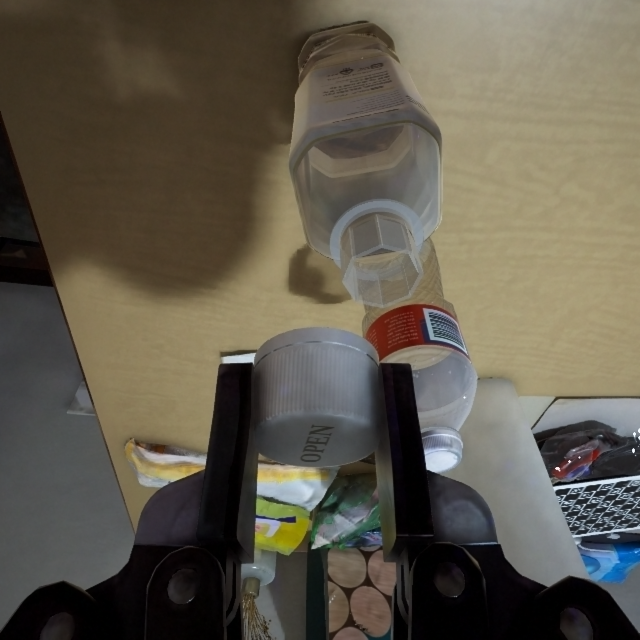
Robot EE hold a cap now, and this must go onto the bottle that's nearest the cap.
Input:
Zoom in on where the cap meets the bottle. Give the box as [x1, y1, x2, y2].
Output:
[170, 150, 520, 500]
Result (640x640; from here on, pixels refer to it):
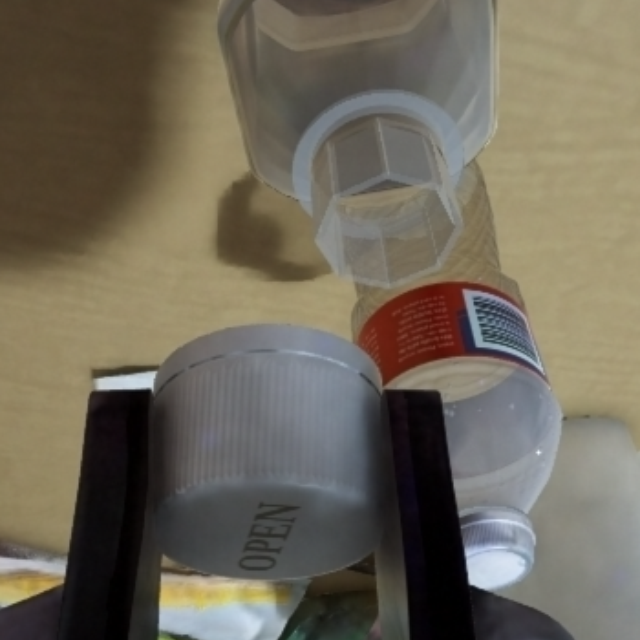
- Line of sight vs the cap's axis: 57.7°
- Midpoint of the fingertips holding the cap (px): (267, 425)
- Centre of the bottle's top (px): (389, 233)
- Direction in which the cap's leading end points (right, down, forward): [0.00, -0.79, 0.61]
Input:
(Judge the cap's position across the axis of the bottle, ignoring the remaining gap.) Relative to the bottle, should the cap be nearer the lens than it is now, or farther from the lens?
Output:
Farther
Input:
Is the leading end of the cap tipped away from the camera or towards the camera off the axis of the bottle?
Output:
Towards
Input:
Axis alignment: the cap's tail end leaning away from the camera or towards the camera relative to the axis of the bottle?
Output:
Away
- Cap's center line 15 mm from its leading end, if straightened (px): (268, 482)
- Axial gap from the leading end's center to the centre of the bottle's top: 39.4 mm
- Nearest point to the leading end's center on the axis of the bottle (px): (419, 407)
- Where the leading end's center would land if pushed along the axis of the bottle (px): (267, 217)
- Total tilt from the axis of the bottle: 9.2°
